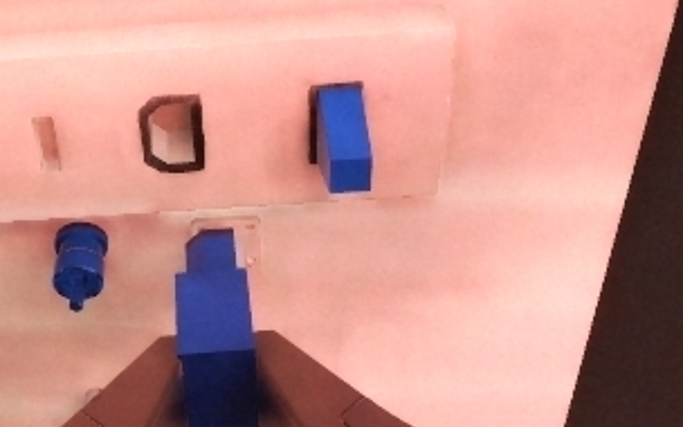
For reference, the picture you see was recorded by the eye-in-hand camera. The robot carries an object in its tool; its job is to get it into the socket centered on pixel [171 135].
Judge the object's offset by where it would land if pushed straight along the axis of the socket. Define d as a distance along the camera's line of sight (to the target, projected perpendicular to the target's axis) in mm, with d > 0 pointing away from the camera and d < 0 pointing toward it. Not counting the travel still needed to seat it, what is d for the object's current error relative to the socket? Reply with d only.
-9.0
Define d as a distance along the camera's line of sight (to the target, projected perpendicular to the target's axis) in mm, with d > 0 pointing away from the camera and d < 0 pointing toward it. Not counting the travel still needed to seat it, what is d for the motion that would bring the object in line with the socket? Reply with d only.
9.0
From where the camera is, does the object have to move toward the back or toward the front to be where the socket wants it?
back
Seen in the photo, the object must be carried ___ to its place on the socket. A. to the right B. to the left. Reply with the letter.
B
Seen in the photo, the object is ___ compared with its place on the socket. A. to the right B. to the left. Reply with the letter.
A
